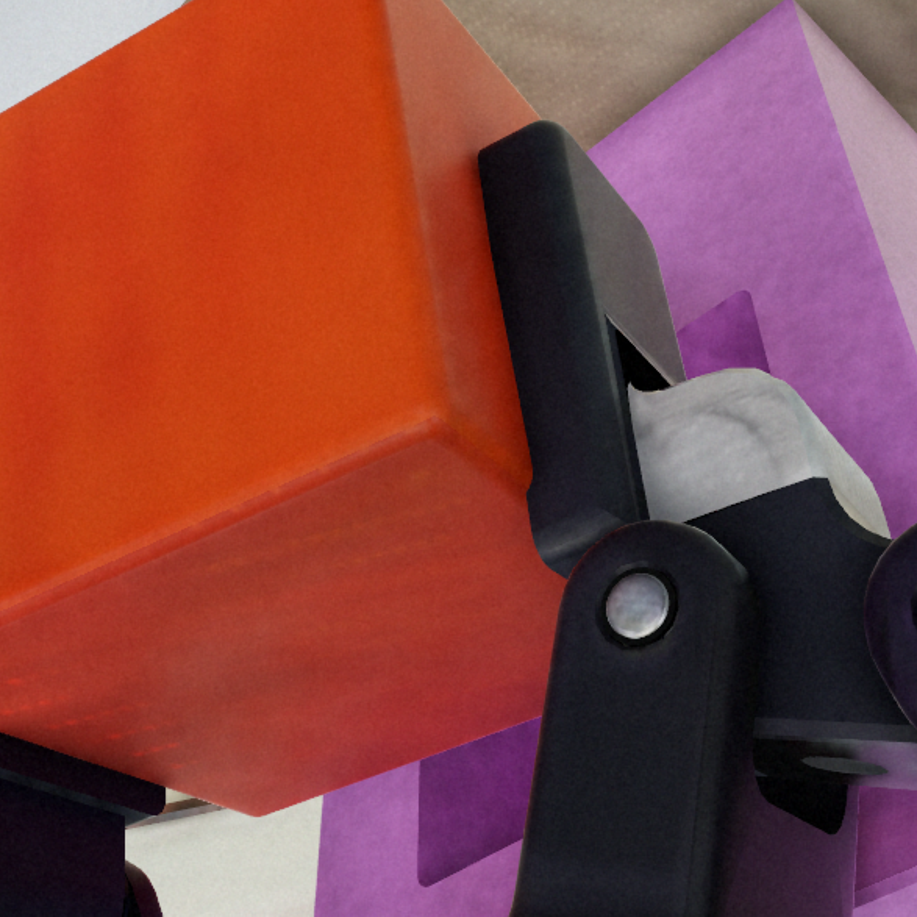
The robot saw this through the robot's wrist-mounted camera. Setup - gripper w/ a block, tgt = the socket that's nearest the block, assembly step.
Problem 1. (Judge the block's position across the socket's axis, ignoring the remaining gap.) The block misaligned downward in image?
Yes
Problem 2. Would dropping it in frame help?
No
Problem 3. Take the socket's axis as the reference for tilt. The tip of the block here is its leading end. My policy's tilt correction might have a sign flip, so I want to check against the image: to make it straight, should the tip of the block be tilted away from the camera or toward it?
The tip should be tilted toward the camera.
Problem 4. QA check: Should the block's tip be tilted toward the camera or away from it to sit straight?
The tip should be tilted 19° toward the camera.
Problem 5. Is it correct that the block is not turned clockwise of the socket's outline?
No
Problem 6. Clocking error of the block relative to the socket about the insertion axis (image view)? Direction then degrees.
CW 2 deg
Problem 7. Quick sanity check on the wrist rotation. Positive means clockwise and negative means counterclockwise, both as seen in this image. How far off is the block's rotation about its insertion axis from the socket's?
2°
